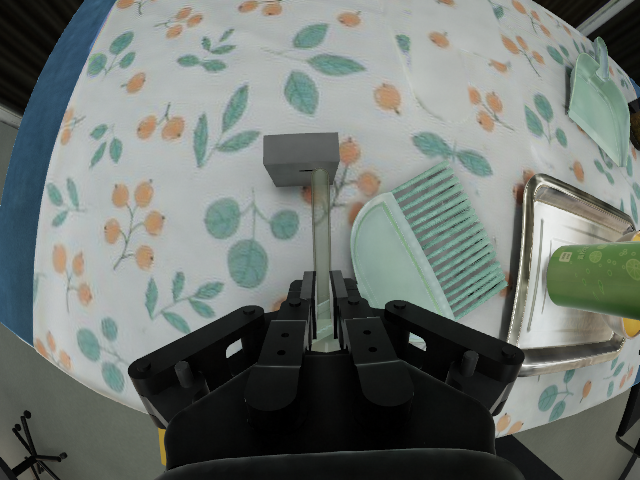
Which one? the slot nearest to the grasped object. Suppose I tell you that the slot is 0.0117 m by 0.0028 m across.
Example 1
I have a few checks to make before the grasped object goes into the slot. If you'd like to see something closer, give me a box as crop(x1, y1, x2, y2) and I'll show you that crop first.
crop(270, 140, 370, 240)
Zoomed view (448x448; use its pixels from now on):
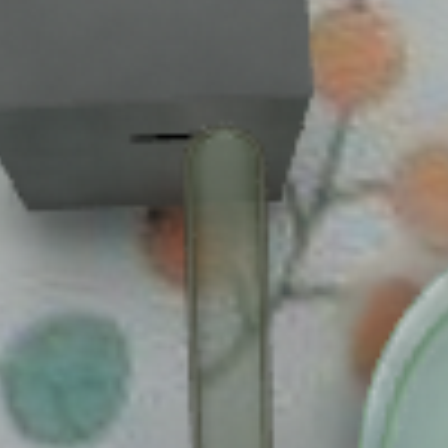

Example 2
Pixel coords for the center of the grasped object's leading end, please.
[222, 125]

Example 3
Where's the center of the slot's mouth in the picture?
[174, 137]

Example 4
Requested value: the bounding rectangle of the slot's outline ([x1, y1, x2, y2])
[130, 133, 218, 141]

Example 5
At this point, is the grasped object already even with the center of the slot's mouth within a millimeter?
yes

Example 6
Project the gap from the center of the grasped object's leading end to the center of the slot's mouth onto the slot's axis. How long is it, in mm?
0.0 mm

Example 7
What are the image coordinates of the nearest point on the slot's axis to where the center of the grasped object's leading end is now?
[174, 137]

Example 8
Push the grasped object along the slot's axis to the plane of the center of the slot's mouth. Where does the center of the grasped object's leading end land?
[222, 125]

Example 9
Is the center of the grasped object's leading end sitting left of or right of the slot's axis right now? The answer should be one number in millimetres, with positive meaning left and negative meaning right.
-6.4

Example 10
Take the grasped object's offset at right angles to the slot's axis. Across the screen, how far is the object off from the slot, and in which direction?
6.4 mm to the right

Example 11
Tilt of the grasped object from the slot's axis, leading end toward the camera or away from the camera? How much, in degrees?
toward, 1°

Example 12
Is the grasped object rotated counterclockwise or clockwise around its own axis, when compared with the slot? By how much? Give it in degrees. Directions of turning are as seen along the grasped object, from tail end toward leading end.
counterclockwise, 1°

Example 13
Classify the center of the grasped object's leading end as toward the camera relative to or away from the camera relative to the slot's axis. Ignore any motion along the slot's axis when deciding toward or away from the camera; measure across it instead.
toward
